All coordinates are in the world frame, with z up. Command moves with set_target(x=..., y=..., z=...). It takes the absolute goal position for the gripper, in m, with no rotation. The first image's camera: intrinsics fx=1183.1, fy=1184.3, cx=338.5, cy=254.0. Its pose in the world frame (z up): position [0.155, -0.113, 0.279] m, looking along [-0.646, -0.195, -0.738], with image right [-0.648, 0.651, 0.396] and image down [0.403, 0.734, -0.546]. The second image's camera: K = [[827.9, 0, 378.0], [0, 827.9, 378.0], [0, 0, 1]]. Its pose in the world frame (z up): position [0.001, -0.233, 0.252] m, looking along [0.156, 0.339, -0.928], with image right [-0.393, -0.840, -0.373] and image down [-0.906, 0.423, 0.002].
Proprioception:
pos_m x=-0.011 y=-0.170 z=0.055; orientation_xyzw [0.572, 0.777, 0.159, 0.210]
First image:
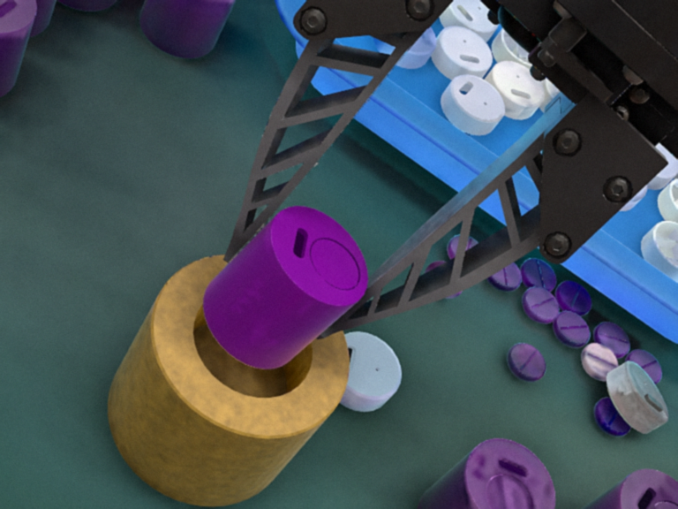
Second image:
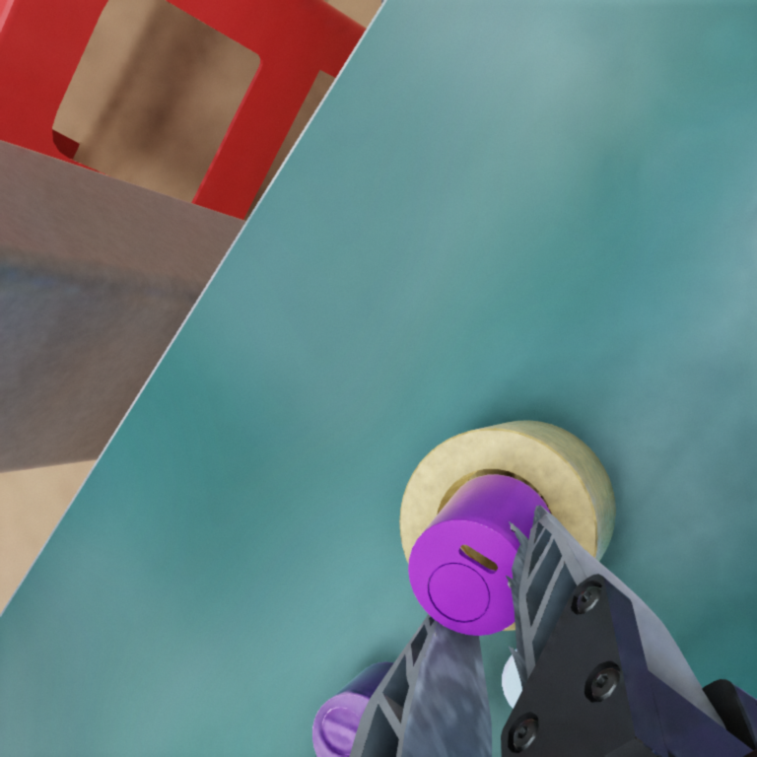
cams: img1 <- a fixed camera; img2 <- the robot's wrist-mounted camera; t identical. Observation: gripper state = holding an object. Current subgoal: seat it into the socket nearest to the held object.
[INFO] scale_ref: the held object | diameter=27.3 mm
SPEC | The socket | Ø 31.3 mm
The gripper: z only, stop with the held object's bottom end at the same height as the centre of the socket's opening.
set_target(x=-0.011, y=-0.170, z=0.050)
